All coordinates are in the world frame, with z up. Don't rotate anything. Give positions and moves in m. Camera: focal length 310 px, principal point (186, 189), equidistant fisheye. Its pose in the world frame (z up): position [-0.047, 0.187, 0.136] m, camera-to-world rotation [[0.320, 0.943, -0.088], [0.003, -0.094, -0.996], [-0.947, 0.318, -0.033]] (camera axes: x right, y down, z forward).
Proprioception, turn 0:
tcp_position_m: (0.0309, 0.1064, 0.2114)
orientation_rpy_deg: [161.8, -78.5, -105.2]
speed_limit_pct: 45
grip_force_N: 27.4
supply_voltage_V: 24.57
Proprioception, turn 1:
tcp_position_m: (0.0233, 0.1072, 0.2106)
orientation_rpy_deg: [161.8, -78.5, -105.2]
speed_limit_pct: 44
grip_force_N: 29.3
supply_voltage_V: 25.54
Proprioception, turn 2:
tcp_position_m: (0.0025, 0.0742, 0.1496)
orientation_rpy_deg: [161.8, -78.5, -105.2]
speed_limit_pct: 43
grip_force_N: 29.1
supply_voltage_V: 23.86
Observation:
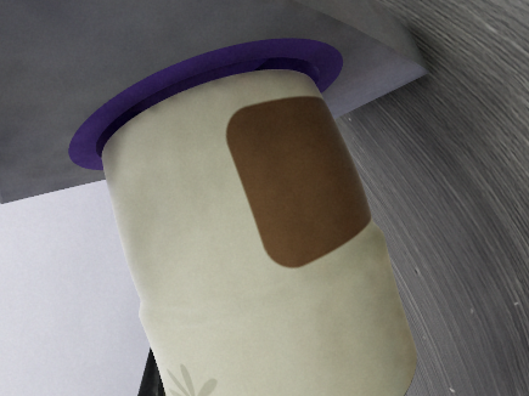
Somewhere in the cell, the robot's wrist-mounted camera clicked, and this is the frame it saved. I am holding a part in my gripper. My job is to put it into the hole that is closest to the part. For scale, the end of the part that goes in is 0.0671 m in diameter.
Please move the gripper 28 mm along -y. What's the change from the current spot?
(0.0000, -0.0280, 0.0000)

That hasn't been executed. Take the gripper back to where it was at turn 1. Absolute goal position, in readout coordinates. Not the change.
(0.0233, 0.1072, 0.2106)
